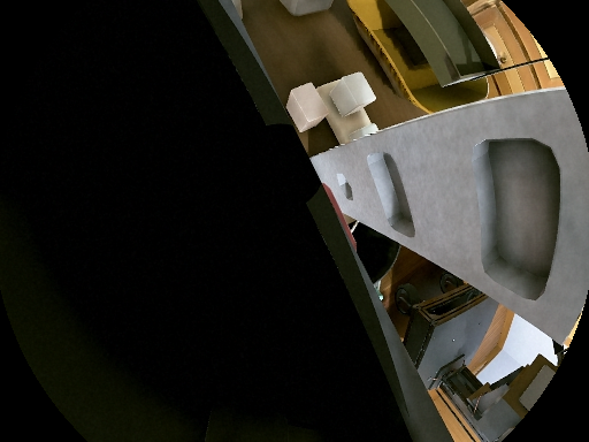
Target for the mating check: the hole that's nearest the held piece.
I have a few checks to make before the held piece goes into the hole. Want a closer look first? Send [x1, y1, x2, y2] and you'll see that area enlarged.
[300, 90, 450, 240]
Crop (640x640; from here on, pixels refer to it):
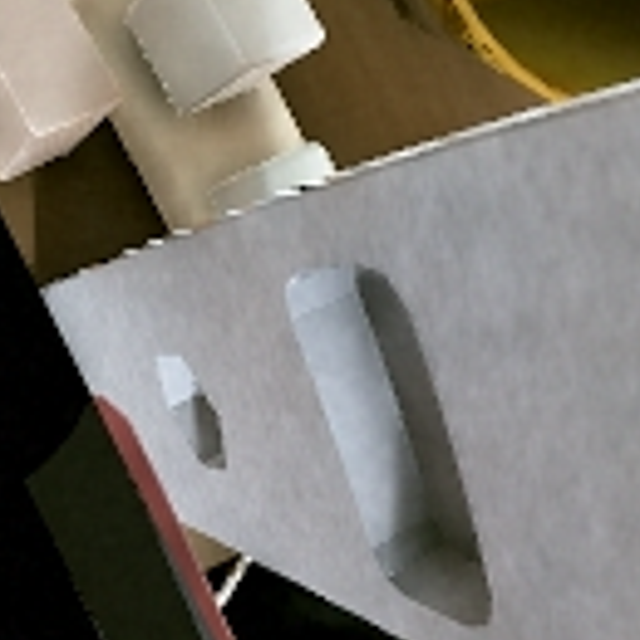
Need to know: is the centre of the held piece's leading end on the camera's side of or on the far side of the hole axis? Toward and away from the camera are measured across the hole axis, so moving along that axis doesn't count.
far side
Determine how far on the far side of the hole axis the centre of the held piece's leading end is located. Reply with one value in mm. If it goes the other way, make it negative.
11
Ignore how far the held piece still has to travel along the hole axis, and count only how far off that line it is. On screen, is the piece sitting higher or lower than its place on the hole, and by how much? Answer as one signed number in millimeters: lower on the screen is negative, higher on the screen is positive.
+3 mm
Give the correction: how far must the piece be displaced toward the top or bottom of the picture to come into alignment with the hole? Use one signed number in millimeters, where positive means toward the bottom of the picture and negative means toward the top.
+3 mm
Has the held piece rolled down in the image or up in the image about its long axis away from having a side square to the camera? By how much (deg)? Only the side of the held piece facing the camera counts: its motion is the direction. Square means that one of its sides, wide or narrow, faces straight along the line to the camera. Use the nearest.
14° down
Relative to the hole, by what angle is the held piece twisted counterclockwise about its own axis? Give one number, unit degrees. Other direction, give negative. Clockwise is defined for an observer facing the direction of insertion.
5
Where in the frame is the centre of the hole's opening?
[389, 448]
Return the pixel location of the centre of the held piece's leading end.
[172, 532]
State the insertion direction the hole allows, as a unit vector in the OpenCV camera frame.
[0.90, -0.44, 0.02]
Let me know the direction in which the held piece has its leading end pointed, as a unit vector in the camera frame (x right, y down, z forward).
[0.88, -0.47, 0.01]
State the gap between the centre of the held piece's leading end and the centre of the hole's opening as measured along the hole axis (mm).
29
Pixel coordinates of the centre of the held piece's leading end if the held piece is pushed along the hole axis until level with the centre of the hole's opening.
[347, 442]
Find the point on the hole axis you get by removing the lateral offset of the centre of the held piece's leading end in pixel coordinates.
[201, 546]
